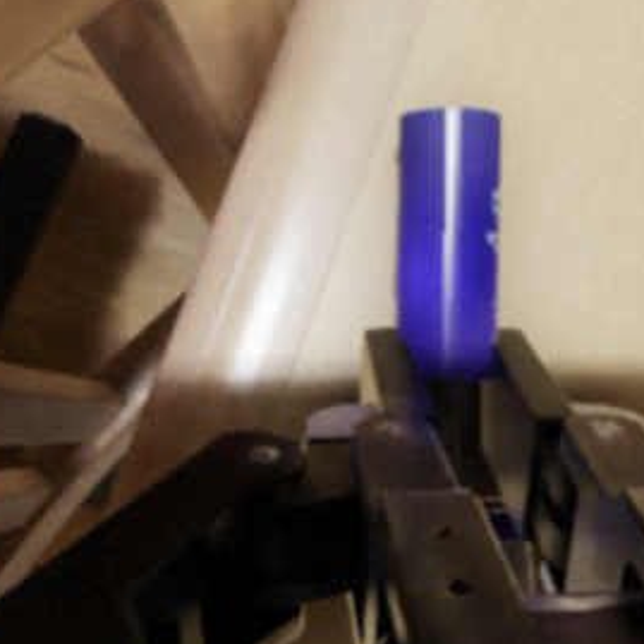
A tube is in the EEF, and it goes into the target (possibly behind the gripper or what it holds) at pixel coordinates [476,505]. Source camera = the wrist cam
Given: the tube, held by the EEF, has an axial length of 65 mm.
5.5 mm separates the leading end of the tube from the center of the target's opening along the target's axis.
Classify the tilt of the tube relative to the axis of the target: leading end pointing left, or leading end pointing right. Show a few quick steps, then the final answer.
Leading end at (443, 477)
50 mm back along its center line: (449, 199)
If it were straight, that would be at (424, 202)
The difference has a component of 25.0 px right
At about 5.58 px/mm, that's 25.0 / 5.58 = 4.5 mm
Its rear end leans asin(4.5 / 50) = 5° that way, so its leading end points left
=> left
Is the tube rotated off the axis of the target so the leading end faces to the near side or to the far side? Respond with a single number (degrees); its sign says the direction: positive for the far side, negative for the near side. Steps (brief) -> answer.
If it were straight, the tube would be seen about 83° from end-on
It's seen about 79° from end-on
Its rear end leans 83 - 79 = 4° to the near side, so its leading end points to the far side
=> 4
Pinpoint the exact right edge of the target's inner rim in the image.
(520, 504)
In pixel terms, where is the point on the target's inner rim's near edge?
(477, 511)
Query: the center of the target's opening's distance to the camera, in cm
17.6 cm
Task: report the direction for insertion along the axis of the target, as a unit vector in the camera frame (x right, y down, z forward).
[0.05, 0.99, -0.09]
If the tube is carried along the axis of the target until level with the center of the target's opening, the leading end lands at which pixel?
(445, 508)
